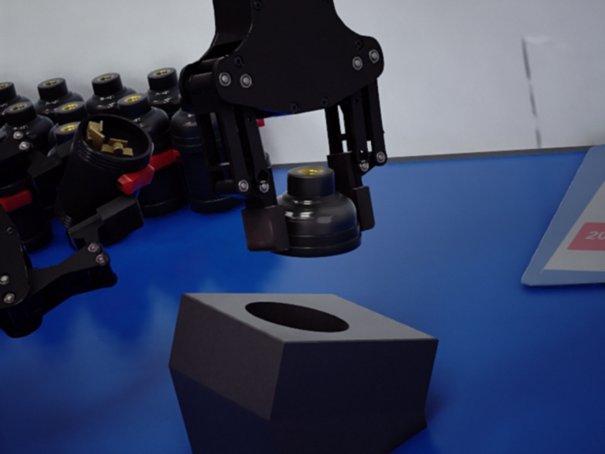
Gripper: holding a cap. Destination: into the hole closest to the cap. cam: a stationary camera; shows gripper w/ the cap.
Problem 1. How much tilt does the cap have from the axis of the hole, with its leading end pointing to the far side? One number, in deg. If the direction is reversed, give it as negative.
6
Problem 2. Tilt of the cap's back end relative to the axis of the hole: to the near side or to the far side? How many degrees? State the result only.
near side, 6°
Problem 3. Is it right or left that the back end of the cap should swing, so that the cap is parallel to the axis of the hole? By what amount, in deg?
right, 12°
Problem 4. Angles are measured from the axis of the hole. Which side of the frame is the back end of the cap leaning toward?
Left
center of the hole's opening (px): x=297, y=316
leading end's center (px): x=312, y=244
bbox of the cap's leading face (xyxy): [262, 231, 361, 258]
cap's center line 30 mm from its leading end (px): x=310, y=173
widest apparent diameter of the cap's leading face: 99 px
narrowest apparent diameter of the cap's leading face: 27 px
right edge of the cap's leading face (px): x=362, y=244
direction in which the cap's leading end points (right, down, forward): [0.02, 0.97, 0.26]
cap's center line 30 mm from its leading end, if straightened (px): x=325, y=173
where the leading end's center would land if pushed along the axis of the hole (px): x=298, y=316
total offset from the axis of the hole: 0.8 mm
